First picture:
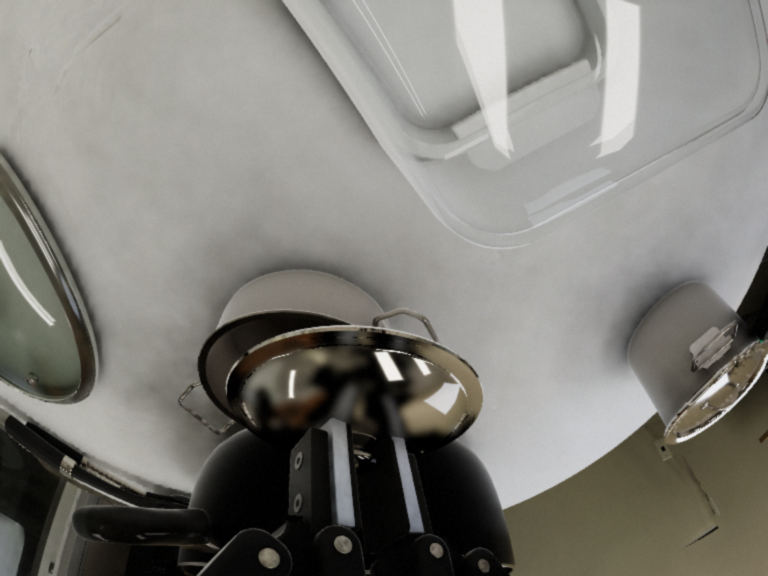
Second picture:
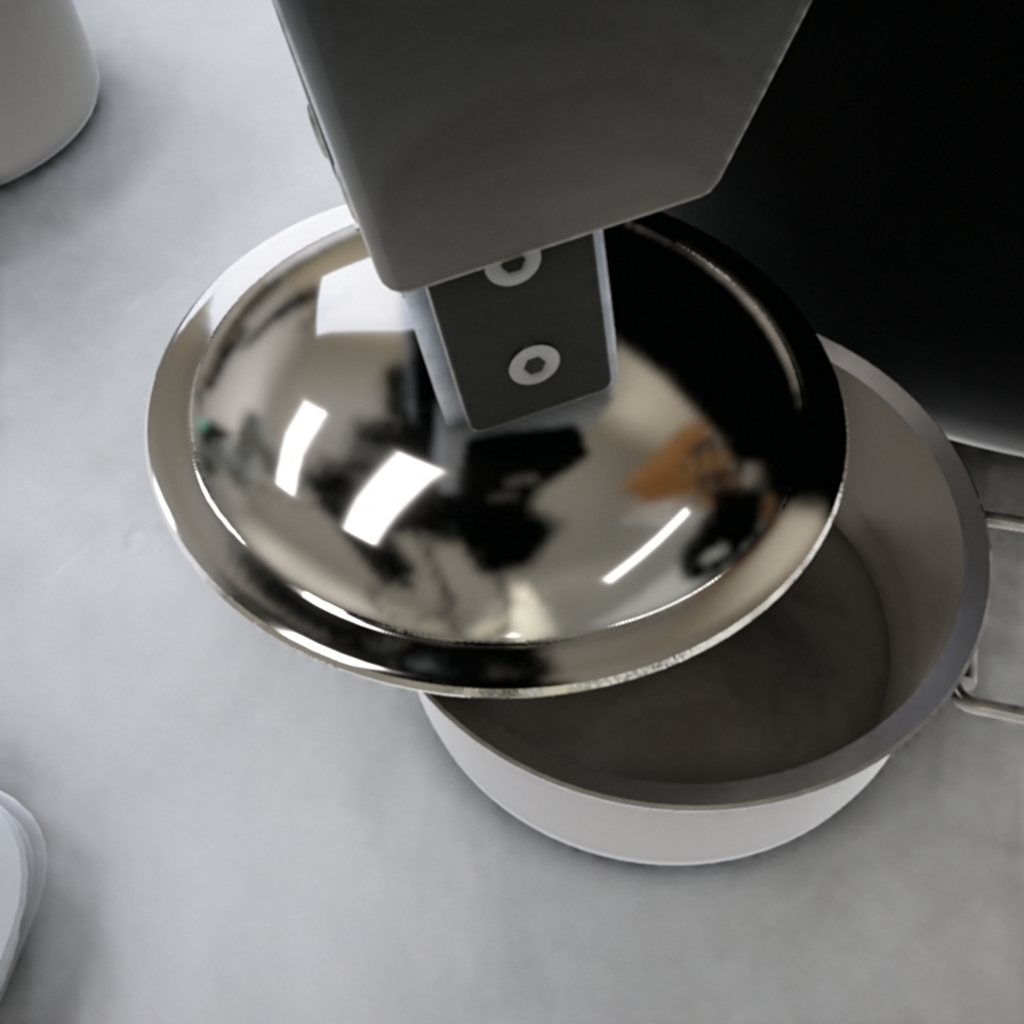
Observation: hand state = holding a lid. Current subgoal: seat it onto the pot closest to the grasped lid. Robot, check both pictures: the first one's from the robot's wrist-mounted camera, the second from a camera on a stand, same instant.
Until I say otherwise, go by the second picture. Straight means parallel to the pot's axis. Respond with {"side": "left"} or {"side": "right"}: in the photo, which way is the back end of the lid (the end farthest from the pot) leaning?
{"side": "right"}
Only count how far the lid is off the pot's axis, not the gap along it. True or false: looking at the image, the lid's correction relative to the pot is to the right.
True
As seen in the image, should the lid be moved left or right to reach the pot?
Right
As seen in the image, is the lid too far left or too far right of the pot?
Too far left
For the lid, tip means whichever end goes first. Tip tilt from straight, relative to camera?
2° toward the camera.
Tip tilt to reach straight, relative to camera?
2° away from the camera.
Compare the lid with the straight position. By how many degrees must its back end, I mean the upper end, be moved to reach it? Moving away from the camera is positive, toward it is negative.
-2°
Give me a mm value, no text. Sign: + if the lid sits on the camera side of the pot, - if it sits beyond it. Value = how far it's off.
-7.1
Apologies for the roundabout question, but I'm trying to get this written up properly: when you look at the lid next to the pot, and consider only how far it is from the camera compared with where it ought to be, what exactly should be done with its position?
Move it closer to the camera
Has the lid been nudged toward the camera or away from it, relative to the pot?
Away from it
